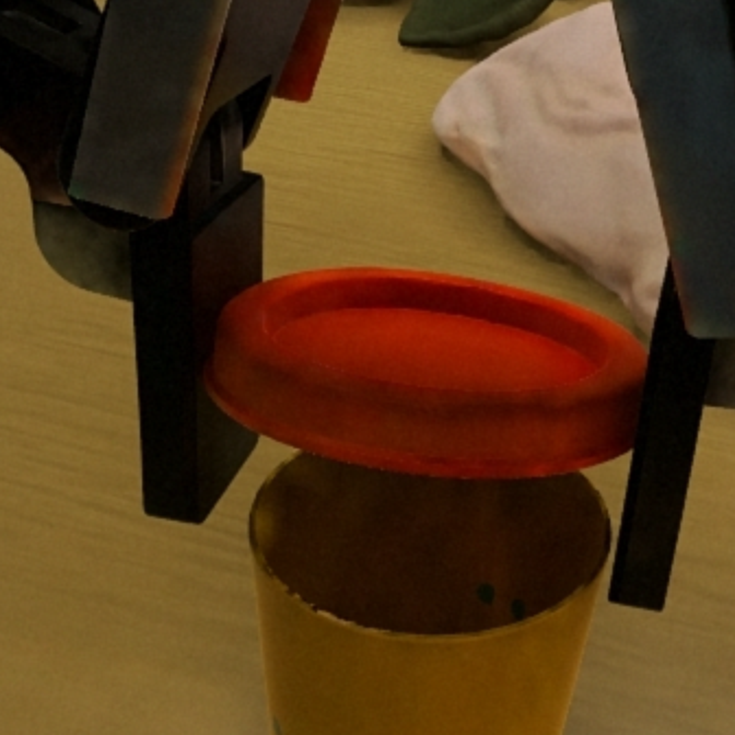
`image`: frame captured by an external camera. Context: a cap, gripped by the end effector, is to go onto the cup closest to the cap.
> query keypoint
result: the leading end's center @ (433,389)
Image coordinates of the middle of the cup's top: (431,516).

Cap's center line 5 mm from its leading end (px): (437,349)
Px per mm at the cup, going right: 8.0
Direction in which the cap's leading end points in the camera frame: [-0.13, 0.94, 0.31]
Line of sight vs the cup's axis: 52°
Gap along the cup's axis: 19.2 mm
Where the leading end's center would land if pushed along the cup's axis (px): (431,518)
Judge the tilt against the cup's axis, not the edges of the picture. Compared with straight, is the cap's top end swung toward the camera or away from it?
The top end is swung away from the camera.
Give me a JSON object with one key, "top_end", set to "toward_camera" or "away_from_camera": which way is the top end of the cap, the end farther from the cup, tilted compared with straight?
{"top_end": "away_from_camera"}
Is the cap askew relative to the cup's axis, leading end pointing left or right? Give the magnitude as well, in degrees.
Left, 4°
